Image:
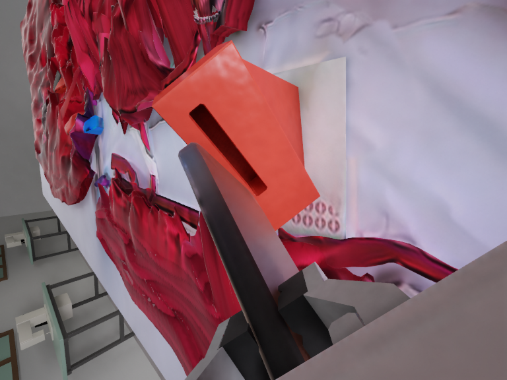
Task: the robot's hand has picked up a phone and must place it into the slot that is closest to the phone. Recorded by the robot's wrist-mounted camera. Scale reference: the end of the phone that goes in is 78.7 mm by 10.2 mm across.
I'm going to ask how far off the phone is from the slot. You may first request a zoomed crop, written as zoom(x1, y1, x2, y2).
zoom(40, 10, 330, 300)
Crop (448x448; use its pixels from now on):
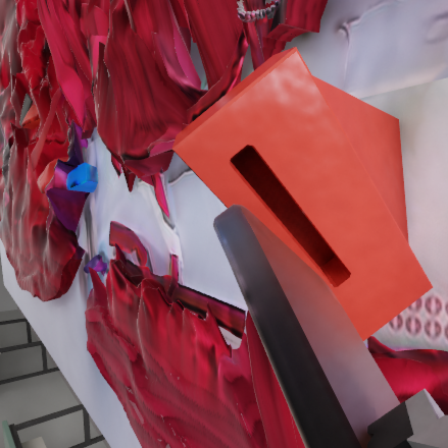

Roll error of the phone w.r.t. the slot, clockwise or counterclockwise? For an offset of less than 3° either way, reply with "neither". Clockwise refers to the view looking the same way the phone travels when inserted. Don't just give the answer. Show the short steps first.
Across its leading end, its midline runs from (270, 261) to (289, 246)
Matched to the slot, that would run from (270, 261) to (289, 247)
So it's rolled about 1° counterclockwise
=> neither

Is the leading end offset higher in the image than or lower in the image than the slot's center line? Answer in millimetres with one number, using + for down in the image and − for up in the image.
+3.3

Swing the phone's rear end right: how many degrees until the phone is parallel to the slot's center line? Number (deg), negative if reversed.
-10

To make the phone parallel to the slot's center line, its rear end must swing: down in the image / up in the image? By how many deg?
22° up

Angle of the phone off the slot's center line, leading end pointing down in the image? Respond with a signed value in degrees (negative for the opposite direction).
-22
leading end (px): (279, 254)
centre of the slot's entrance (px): (298, 226)
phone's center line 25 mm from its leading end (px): (306, 301)
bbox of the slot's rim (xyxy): [226, 141, 352, 289]
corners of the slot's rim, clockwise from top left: (226, 161), (250, 141), (352, 275), (334, 289)
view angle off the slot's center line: 25°
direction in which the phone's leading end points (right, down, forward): [-0.46, -0.73, 0.51]
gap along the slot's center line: 18.3 mm
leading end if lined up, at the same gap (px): (310, 242)
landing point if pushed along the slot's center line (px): (271, 237)
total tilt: 24°
